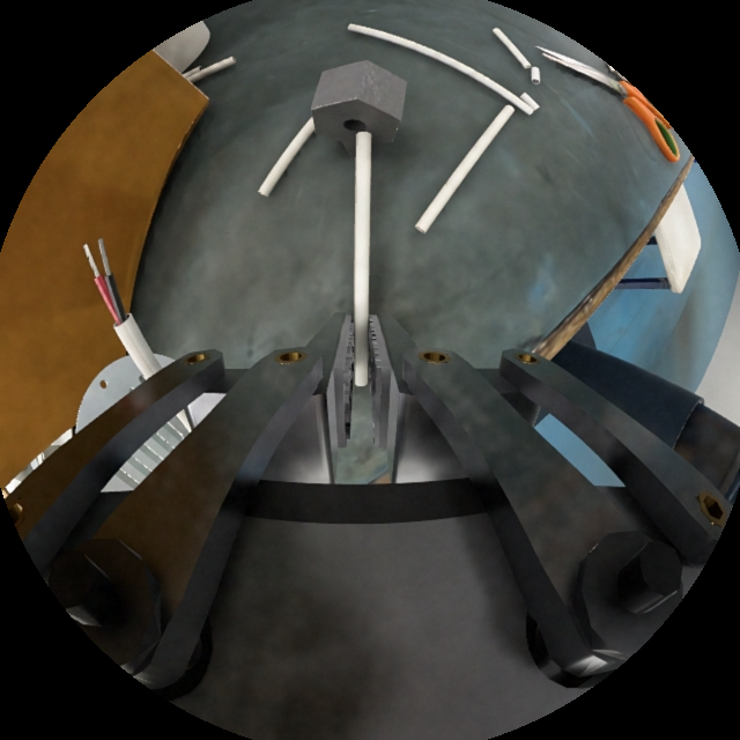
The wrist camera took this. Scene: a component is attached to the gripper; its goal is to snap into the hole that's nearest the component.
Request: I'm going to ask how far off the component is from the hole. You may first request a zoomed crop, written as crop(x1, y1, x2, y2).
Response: crop(320, 90, 440, 210)
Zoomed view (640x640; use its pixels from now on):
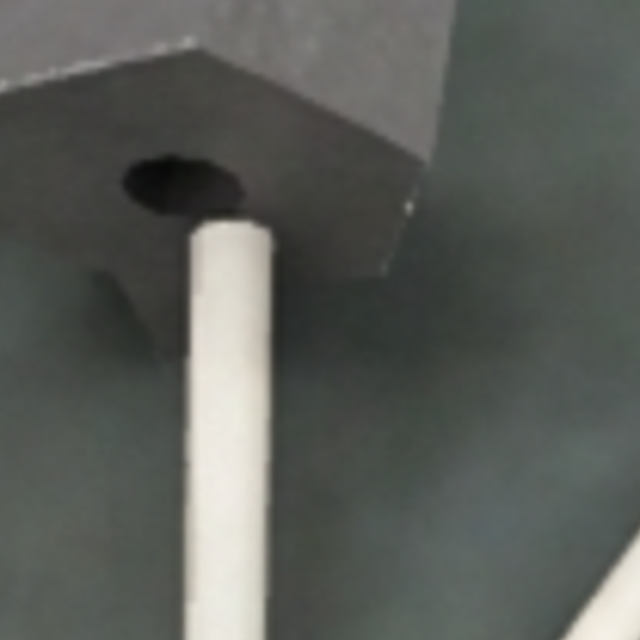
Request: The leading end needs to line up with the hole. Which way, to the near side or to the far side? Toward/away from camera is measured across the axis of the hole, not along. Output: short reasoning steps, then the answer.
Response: Leading end at [232, 236], hole at [183, 188]
Gap along the axis ≈ 2.0 mm
Pushed straight in, it lands at [236, 215]
Its miss has a component of 19.2 px to the far side
Scale that way ≈ 7.09 px/mm
Offset = 19.2 / 7.09 = 2.7 mm
Answer: Near side
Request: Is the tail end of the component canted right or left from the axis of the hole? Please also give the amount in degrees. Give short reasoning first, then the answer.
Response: Leading end at [232, 236]
20 mm back along its center line: [227, 487]
If it were straight, that would be at [189, 473]
The difference has a component of 40.8 px right
At about 15.08 px/mm, that's 40.8 / 15.08 = 2.7 mm
Its tail end leans asin(2.7 / 20) = 8° that way, so its leading end points left
Answer: Right, 8 degrees
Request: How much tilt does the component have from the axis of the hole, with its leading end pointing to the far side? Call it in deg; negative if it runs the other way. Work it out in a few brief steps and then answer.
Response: If it were straight, the component would be seen about 58° from end-on
It's seen about 65° from end-on
Its tail end leans 65 - 58 = 7° to the far side, so its leading end points to the near side
Answer: -7
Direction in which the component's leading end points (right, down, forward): [0.02, -0.90, -0.43]
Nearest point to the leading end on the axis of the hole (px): [178, 209]
